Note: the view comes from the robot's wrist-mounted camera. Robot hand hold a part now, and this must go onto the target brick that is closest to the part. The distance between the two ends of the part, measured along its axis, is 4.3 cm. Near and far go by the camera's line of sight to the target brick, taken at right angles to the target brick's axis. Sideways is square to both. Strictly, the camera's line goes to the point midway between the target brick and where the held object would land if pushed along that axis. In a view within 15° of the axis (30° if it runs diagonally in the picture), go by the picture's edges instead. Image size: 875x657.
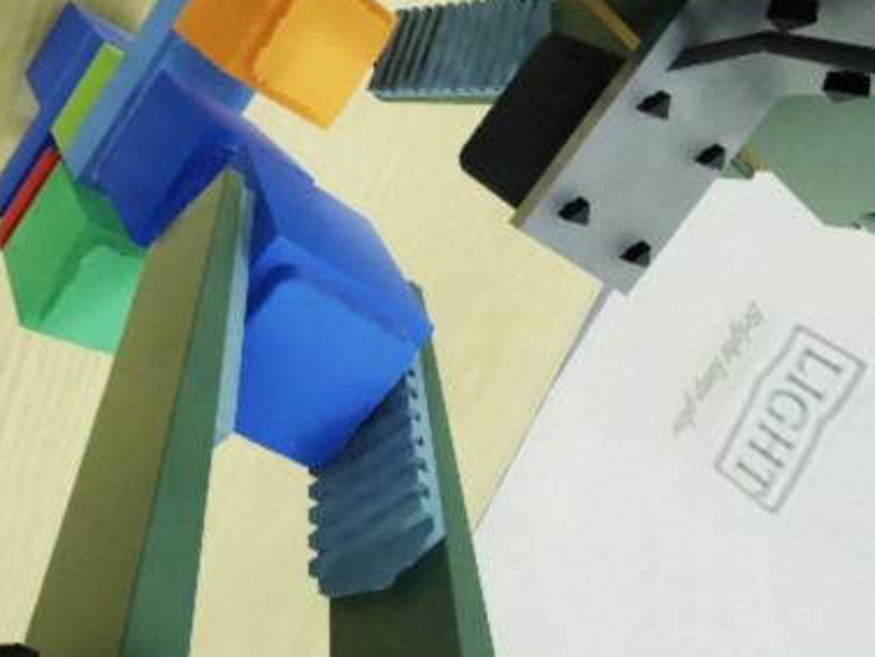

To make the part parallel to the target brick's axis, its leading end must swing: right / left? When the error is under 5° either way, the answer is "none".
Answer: Left

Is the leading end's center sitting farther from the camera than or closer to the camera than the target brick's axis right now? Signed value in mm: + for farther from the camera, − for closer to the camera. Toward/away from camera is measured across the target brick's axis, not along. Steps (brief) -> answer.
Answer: Leading end at (262, 242), target brick at (235, 219)
Gap along the axis ≈ 17.4 mm
Pushed straight on, it lands at (230, 204)
Its miss has a component of 14.6 px closer to the camera
Scale that way ≈ 3.69 px/mm
Offset = 14.6 / 3.69 = 4.0 mm
So: -4.0

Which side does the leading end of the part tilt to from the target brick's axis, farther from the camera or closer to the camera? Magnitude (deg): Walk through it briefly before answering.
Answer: Leading end at (262, 242)
30 mm back along its center line: (288, 328)
If it were straight, that would be at (331, 327)
The difference has a component of 22.9 px closer to the camera
At about 4.31 px/mm, that's 22.9 / 4.31 = 5.3 mm
Its rear end leans asin(5.3 / 30) = 10° that way, so its leading end points farther from the camera
So: Farther, 10°

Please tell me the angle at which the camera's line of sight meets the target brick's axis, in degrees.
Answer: 36°

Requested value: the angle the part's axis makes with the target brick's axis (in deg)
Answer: 15°
